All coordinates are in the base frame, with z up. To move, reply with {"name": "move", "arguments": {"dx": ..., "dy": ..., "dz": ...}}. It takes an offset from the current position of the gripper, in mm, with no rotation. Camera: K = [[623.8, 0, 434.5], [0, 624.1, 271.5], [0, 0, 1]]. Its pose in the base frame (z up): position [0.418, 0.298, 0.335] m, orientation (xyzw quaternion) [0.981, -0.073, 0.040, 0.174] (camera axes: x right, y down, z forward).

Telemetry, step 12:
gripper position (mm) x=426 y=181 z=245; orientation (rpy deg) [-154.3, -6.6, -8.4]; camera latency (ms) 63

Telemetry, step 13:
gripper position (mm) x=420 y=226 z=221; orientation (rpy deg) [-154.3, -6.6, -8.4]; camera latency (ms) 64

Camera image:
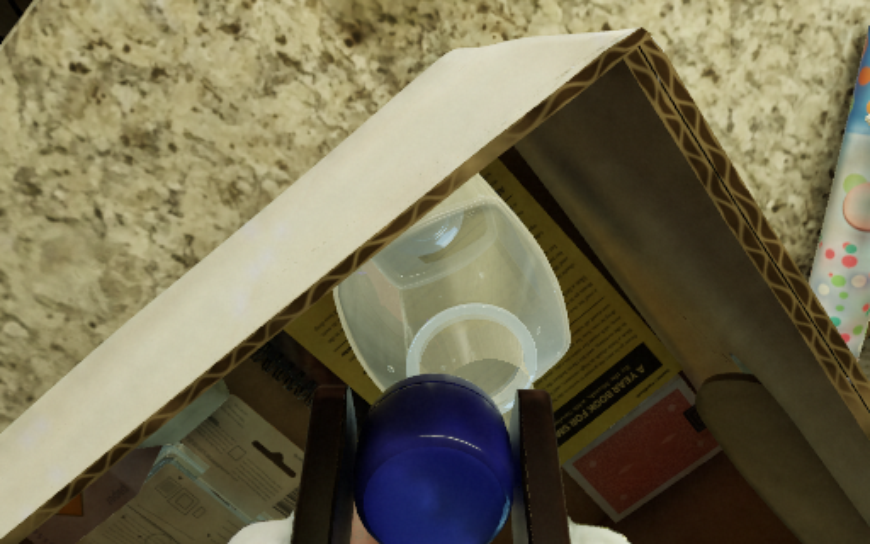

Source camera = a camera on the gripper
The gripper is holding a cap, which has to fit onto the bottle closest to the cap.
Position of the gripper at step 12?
x=426 y=181 z=245

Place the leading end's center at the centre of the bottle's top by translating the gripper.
{"name": "move", "arguments": {"dx": 12, "dy": 1, "dz": -6}}
